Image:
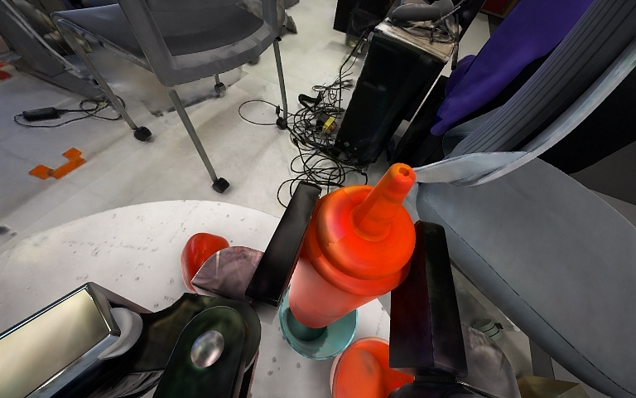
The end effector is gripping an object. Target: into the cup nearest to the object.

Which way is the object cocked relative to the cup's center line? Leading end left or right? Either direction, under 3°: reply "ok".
ok
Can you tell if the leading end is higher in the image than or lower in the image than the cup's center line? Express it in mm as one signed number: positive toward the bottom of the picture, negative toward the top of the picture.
-8.1
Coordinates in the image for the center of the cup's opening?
(319, 311)
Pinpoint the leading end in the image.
(316, 296)
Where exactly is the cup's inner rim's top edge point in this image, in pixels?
(319, 272)
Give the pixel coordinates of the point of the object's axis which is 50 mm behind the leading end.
(334, 279)
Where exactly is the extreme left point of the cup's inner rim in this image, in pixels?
(281, 310)
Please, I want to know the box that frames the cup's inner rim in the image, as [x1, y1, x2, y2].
[281, 273, 356, 357]
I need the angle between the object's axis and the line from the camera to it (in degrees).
12°
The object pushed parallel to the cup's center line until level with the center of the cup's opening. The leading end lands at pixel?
(315, 296)
